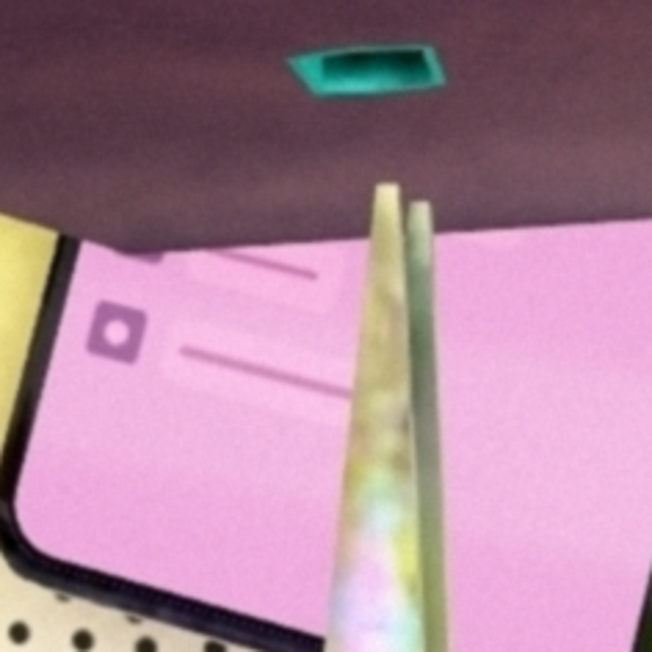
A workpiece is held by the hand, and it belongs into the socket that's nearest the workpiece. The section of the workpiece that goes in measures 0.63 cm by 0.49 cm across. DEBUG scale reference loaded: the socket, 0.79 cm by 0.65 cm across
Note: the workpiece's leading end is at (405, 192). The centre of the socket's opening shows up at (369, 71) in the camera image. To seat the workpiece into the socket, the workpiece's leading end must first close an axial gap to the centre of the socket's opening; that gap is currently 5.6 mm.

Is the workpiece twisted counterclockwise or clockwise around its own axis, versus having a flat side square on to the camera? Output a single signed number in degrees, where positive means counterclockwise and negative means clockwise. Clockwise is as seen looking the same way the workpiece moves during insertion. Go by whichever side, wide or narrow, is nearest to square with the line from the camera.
21.0
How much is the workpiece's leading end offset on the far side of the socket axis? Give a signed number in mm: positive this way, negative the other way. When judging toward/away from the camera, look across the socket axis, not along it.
6.6
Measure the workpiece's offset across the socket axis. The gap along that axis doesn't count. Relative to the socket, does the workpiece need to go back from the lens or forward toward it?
Forward toward the lens, 6.6 mm.
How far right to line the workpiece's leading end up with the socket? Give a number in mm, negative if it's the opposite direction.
-1.7
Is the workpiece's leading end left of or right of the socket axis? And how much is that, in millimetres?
1.7 mm right
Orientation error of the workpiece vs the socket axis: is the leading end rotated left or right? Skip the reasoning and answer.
Right
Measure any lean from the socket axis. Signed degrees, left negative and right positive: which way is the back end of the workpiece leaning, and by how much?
-5.1°
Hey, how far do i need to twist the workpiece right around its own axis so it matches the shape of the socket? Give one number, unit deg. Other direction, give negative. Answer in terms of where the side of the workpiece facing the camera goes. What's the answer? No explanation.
13.2
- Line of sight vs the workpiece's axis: 79.9°
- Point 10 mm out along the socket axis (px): (379, 254)
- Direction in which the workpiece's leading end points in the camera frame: [0.04, -1.00, 0.07]
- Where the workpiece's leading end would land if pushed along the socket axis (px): (400, 99)
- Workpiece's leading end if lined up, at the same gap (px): (374, 173)
